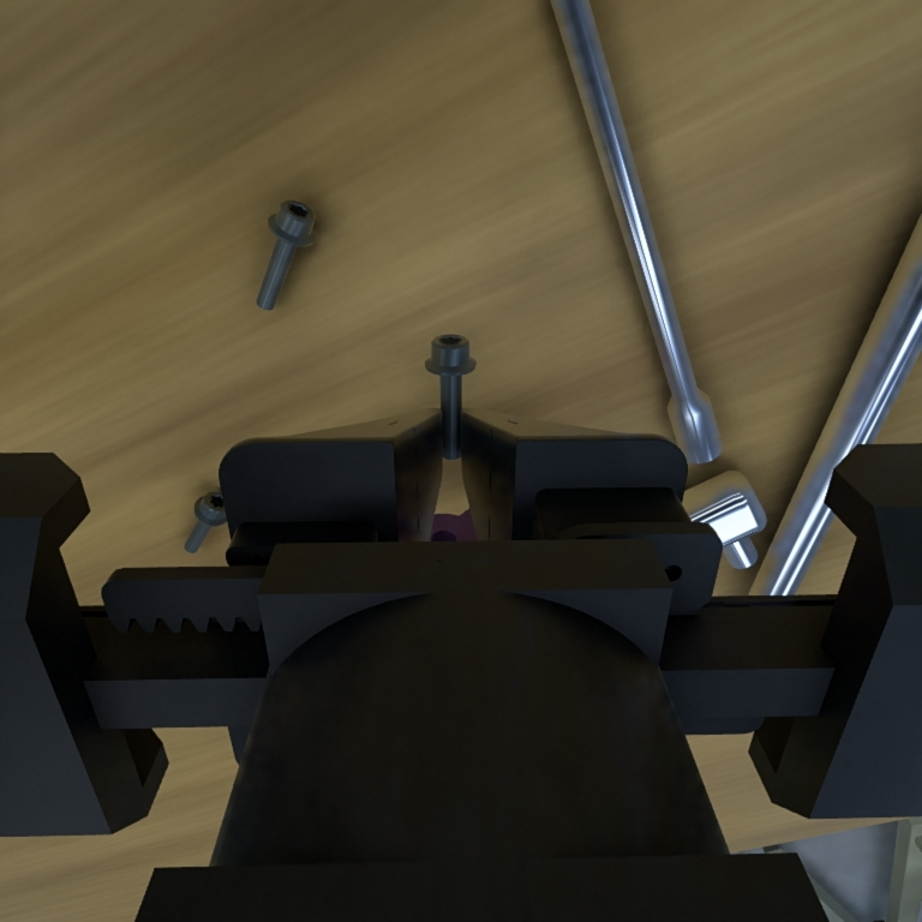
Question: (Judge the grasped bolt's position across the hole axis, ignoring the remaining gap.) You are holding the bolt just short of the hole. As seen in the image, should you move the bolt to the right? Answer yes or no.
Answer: No
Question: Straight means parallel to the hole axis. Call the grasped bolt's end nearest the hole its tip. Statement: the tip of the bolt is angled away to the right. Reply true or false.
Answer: true
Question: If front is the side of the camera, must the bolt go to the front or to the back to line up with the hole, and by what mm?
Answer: To the front, 7 mm.
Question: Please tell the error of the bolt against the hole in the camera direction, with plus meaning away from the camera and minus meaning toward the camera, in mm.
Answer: +7 mm
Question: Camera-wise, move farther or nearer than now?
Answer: Nearer
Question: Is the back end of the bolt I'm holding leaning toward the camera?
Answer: No.
